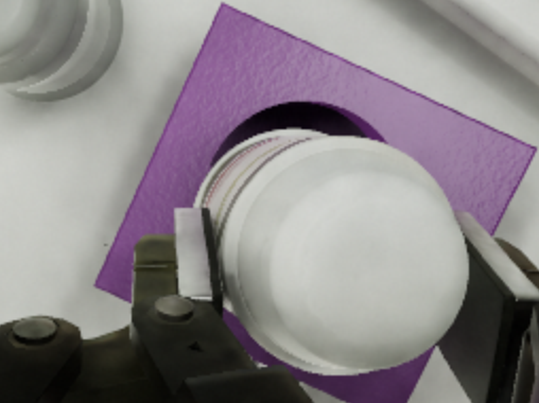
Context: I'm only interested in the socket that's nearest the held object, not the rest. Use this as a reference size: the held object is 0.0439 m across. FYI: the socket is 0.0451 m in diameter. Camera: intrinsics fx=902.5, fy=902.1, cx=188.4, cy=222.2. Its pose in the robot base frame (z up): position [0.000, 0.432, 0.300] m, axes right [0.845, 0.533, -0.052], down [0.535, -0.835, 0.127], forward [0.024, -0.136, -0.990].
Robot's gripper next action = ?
Tilt the held object's tail end 6° to the left and 3° toward the bottom of the picture, pivoting on its leading end. Move the held object 3 mm to the right and 5 mm toward the top of the picture. Then slide it straight in.
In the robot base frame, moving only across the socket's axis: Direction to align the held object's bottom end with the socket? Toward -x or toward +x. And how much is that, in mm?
0 mm
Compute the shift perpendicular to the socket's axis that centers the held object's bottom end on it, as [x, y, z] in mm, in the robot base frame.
[-0.3, 6.3, 0.0]
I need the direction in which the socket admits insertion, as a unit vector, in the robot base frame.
[0.00, 0.00, -1.00]
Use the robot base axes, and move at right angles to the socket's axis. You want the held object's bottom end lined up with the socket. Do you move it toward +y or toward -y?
+y
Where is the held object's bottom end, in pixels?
(290, 230)
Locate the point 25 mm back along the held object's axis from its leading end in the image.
(312, 241)
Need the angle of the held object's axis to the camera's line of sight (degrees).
11
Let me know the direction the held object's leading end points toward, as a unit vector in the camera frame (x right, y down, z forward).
[-0.05, -0.08, 1.00]
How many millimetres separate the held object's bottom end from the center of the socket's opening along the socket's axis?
Can't tell exactly when looking along the axis: about 0 to 13 mm. A side view would settle it.
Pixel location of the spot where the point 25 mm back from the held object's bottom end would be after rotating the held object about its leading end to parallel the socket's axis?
(298, 248)
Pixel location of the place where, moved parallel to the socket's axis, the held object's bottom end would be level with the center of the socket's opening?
(288, 226)
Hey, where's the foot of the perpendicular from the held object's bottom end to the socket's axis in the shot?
(305, 205)
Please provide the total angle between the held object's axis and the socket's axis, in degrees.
7
